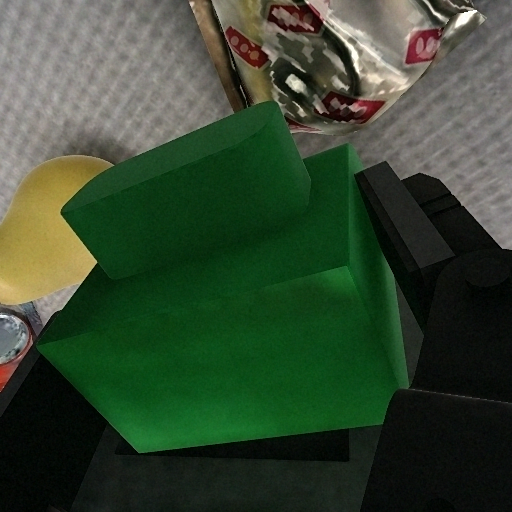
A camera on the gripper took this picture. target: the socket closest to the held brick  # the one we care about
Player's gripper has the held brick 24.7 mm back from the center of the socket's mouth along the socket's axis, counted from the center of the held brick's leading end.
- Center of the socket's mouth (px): [242, 360]
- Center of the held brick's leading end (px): [276, 334]
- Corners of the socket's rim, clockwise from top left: [173, 296], [344, 285], [349, 461], [113, 454]
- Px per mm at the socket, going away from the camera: 2.4
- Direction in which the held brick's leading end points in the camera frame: [0.42, 0.77, 0.48]
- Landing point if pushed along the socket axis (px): [291, 388]
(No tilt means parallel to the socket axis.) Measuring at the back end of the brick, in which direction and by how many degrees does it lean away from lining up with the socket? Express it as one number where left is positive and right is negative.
+11°
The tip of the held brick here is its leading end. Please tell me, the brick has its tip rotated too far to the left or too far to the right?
Too far to the right.
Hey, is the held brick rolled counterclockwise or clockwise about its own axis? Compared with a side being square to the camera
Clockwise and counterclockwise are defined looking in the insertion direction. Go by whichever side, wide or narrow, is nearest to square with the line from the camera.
Clockwise
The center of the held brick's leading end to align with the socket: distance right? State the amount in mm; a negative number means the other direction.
-11.9
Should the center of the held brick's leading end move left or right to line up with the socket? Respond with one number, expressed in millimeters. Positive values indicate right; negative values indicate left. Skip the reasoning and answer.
-11.9
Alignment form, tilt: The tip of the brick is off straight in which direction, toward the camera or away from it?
The tip is off straight by 10° toward the camera.
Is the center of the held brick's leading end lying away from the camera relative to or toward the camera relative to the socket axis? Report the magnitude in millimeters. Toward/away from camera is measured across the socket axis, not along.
Toward, 15.9 mm
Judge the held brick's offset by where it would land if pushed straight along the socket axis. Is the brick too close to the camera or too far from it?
Too close
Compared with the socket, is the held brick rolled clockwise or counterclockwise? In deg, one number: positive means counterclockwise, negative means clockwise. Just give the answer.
0
